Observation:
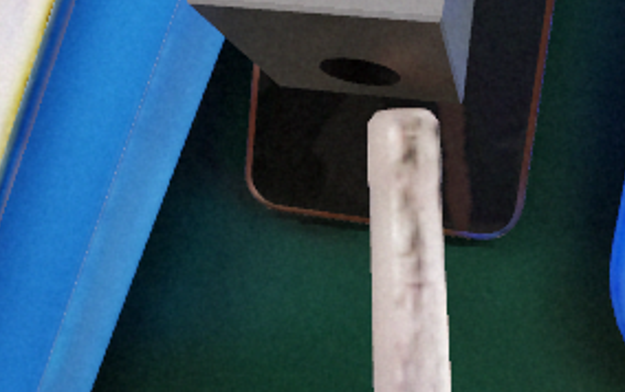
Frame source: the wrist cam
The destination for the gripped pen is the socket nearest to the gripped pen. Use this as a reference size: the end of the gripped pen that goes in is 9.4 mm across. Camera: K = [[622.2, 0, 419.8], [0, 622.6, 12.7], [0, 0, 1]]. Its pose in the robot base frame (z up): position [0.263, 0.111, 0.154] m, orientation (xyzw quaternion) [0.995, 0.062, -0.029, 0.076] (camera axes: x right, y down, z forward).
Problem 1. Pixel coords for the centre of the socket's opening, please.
[359, 72]
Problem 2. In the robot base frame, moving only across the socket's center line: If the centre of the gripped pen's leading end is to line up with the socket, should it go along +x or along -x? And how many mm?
-x, 6.5 mm
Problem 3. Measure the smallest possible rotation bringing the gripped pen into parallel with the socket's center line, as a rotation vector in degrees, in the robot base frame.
[-7, -5, -9]
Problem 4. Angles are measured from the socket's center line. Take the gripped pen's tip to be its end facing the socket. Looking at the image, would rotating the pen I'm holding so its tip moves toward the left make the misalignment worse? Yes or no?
Yes
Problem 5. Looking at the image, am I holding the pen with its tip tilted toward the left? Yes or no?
Yes
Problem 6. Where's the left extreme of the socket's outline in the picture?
[318, 65]
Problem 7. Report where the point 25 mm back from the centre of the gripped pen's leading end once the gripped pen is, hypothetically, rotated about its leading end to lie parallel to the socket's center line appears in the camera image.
[369, 329]
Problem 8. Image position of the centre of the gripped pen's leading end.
[402, 111]
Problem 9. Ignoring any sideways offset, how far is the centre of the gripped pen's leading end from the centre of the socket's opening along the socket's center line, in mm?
4.8 mm
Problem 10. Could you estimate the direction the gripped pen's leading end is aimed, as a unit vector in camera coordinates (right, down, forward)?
[-0.04, -0.96, 0.27]
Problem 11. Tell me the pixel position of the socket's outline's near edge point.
[360, 59]
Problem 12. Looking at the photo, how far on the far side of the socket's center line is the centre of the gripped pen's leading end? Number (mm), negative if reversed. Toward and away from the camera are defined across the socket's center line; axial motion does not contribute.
-2.1
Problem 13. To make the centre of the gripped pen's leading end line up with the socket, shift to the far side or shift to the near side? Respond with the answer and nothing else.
Far side
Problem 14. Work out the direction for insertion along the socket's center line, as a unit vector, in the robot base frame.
[0.00, 0.85, -0.53]
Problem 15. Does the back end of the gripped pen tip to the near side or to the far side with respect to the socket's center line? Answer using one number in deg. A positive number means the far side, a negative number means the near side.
6.2
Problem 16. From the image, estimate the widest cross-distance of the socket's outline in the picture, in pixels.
83 px
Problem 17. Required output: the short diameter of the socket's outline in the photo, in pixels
24 px
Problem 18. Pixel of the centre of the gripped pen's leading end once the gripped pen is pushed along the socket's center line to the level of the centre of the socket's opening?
[408, 75]
